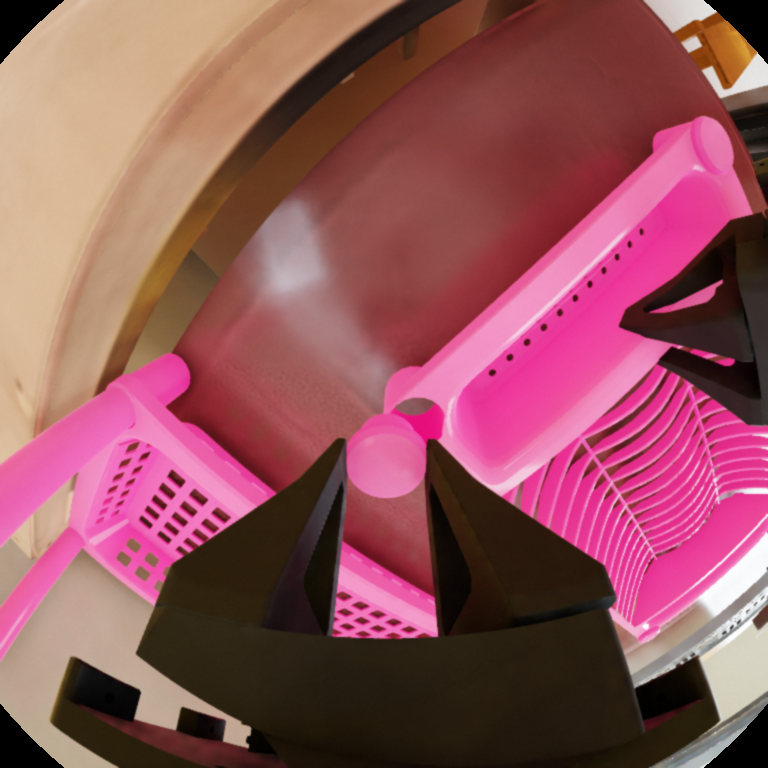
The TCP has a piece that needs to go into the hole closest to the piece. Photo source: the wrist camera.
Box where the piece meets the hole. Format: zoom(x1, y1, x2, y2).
zoom(310, 320, 520, 530)
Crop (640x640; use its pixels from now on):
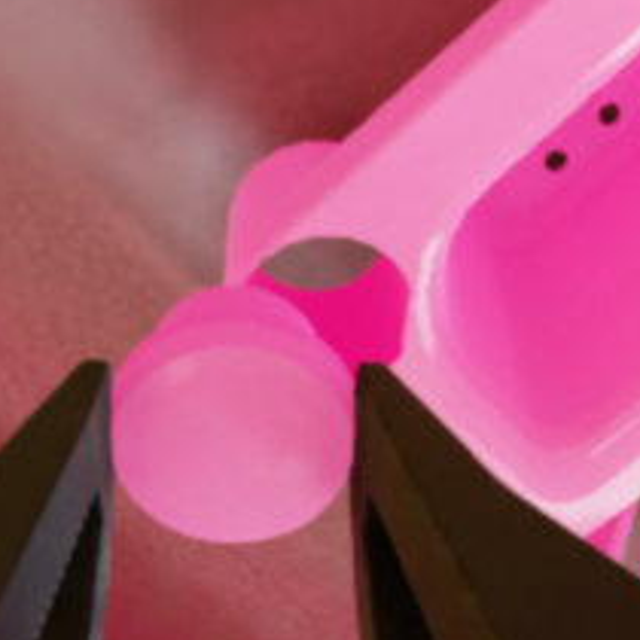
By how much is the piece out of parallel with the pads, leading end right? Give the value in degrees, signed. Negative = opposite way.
1
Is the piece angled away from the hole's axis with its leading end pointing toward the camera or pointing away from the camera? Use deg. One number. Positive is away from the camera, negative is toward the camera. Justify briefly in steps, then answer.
If it were straight, the piece would be seen about 31° from end-on
It's seen about 30° from end-on
Its rear end leans 31 - 30 = 1° toward the camera, so its leading end points away from the camera
Final answer: 1
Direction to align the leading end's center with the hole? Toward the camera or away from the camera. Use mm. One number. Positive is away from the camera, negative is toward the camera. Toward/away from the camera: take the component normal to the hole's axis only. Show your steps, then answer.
Leading end at [234, 361], hole at [326, 317]
Gap along the axis ≈ 6.9 mm
Pushed straight in, it lands at [236, 335]
Its miss has a component of 14.8 px away from the camera
Scale that way ≈ 6.53 px/mm
Offset = 14.8 / 6.53 = 2.3 mm
Final answer: -2.3
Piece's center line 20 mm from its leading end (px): [232, 451]
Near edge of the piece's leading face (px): [230, 284]
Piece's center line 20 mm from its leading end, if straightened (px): [230, 453]
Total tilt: 1°
